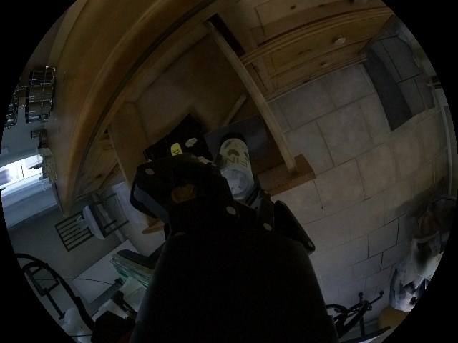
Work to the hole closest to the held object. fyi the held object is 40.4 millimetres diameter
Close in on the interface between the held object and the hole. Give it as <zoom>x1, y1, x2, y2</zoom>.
<zoom>190, 110, 290, 210</zoom>
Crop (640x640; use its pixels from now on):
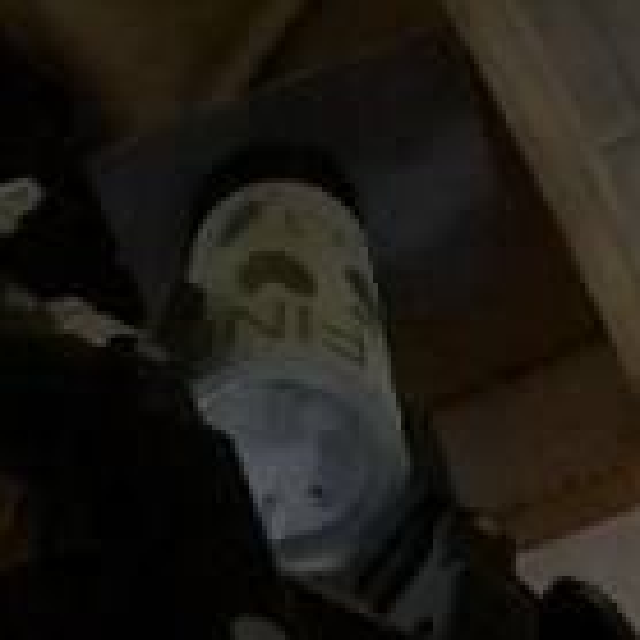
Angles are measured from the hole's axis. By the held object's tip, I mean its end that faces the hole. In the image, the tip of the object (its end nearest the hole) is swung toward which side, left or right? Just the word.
right
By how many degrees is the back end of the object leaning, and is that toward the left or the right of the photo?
3°, toward the left.
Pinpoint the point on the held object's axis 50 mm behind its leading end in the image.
(279, 355)
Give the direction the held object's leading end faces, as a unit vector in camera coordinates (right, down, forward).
[0.03, -0.48, 0.88]
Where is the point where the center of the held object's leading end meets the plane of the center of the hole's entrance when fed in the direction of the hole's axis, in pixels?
(277, 242)
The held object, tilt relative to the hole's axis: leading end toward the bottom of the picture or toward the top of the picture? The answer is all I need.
up
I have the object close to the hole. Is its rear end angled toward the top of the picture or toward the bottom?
Bottom
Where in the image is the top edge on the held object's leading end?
(281, 179)
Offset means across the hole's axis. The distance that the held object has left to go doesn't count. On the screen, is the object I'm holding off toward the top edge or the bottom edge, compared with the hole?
bottom
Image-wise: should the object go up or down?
Up
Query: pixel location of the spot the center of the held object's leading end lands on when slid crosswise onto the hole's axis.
(278, 248)
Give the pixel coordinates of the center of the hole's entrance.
(275, 231)
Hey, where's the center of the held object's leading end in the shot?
(280, 260)
